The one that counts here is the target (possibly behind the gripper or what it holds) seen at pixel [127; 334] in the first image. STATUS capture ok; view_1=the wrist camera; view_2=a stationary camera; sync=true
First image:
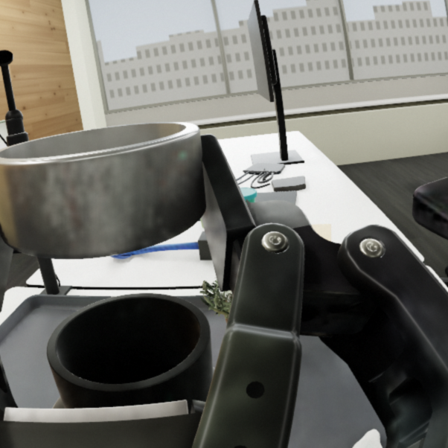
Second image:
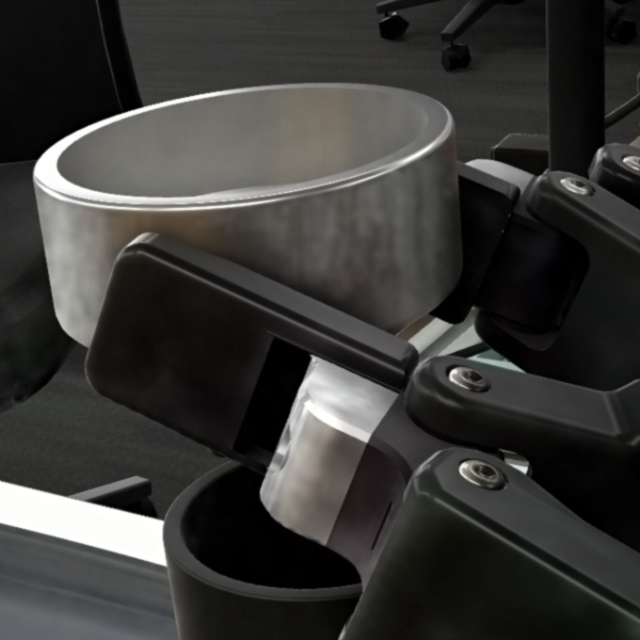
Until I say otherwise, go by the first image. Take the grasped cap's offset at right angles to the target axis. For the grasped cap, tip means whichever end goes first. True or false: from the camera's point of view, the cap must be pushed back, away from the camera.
False
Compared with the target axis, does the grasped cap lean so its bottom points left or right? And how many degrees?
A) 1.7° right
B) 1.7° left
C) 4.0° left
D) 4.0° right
B
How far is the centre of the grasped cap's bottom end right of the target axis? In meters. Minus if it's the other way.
0.000
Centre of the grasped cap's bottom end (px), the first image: [103, 217]
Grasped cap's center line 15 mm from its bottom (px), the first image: [95, 163]
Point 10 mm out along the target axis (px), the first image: [121, 306]
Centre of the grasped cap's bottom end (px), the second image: [256, 291]
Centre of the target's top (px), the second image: [324, 511]
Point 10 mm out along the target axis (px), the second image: [318, 451]
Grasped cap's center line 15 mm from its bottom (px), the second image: [245, 187]
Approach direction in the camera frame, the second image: [0.16, 0.88, 0.45]
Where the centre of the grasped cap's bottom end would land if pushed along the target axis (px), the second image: [284, 512]
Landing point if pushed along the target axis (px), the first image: [123, 323]
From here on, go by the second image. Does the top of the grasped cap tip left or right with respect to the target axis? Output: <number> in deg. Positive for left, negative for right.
-0.5
